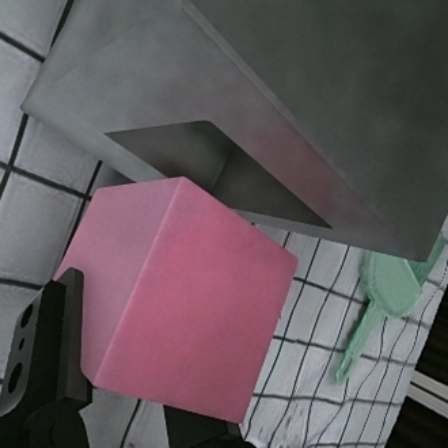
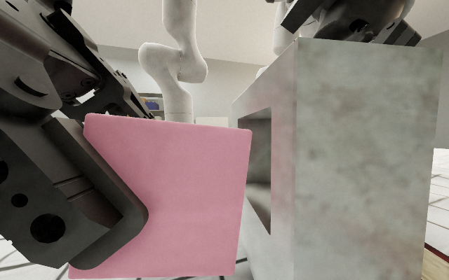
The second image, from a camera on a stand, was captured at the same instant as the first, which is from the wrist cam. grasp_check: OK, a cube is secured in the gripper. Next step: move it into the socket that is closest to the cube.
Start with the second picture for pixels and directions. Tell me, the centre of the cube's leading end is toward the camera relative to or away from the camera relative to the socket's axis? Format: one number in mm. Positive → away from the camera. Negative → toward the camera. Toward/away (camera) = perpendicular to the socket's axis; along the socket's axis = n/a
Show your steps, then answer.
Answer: The second picture: leading end at (231, 180), socket at (249, 159)
The first picture: leading end at (189, 219), socket at (206, 176)
Let g be the gap along the axis, d the offset away from the second picture's camera, and s the offset downward in the second picture
s ≈ 10.4 mm
In the second picture it looks 9.9 mm out along the axis: 0.95 g + 0.31 d - 0.02 s = 9.9
In the first picture it looks 1.1 mm across the axis (right is positive): -0.93 d - 0.36 s = 1.1
Solving: g = 12.3 mm, d = -5.2 mm
Final answer: -5.2
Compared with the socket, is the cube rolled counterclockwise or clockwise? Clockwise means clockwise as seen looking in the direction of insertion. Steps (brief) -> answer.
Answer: Across its leading end, its midline runs from (225, 227) to (237, 132)
Matched to the socket, that would run from (225, 225) to (238, 132)
So it's rolled about 2° counterclockwise
Final answer: counterclockwise
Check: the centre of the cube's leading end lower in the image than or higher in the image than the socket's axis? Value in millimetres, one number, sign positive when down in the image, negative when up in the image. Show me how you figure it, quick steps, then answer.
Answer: Leading end at (231, 180), socket at (249, 159)
Gap along the axis ≈ 12.3 mm
Pushed straight in, it lands at (254, 178)
Its miss has a component of 18.9 px down in the image
Scale that way ≈ 1.82 px/mm
Offset = 18.9 / 1.82 = 10.4 mm
Final answer: 10.4
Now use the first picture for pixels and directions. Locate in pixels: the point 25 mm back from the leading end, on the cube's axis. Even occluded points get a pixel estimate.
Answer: (161, 289)
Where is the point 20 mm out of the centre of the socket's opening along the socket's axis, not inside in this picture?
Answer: (177, 235)
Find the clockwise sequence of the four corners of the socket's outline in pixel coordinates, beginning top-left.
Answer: (102, 133), (209, 119), (334, 229), (205, 202)
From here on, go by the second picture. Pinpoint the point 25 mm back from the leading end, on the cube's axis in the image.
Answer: (182, 175)
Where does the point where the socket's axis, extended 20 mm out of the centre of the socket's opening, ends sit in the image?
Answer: (215, 161)
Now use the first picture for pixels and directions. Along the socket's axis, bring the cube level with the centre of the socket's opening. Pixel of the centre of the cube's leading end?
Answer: (205, 186)
